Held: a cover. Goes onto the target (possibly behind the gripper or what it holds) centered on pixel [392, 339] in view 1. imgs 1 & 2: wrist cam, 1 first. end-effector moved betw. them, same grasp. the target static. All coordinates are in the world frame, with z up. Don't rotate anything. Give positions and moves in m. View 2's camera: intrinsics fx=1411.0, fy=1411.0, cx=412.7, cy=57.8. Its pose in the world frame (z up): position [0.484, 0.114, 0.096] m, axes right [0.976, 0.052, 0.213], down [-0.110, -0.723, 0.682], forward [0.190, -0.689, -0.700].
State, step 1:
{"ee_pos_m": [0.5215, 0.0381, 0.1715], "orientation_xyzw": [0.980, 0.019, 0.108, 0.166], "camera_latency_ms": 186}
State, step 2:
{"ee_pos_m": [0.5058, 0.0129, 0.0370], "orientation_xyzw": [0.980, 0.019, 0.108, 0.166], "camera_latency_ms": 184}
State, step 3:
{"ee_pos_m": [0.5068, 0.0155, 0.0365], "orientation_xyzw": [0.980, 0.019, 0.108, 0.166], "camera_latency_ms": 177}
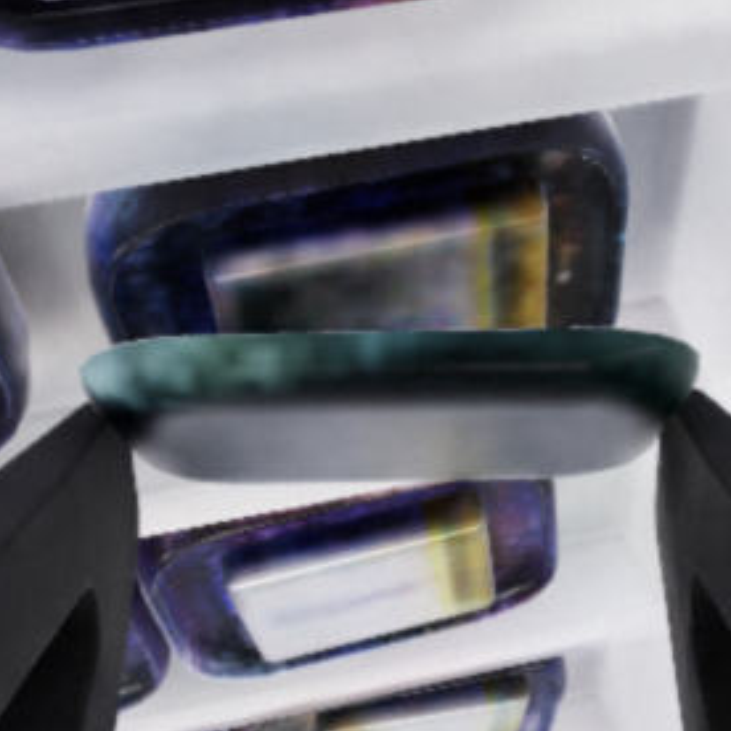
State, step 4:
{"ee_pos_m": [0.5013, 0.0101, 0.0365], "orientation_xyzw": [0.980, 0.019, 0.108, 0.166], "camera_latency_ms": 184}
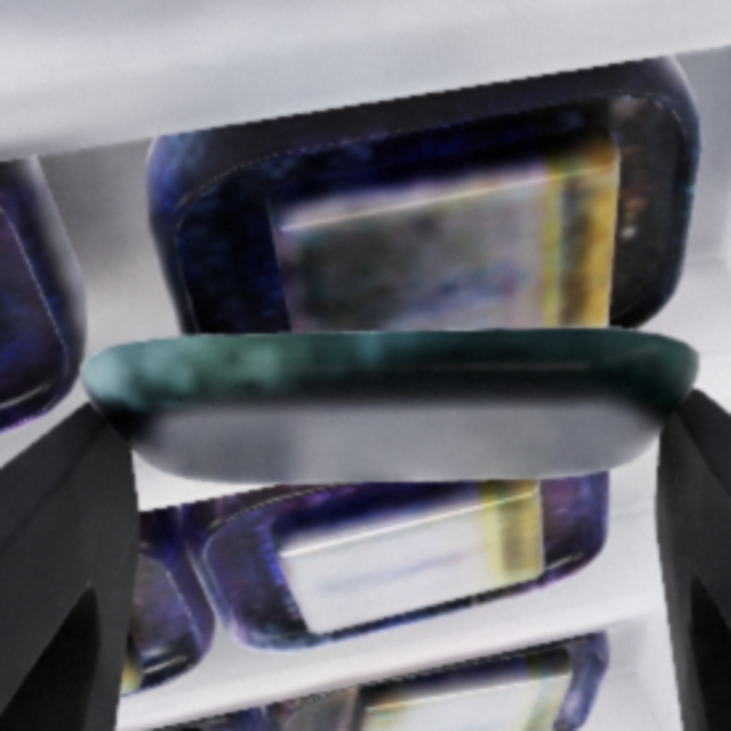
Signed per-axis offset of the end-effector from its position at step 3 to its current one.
[-0.0055, -0.0054, 0.0000]
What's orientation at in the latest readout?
[0.980, 0.019, 0.108, 0.166]
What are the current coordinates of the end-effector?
[0.5013, 0.0101, 0.0365]
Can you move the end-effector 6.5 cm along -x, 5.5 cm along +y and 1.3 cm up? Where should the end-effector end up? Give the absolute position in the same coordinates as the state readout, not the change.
[0.4363, 0.0651, 0.0495]
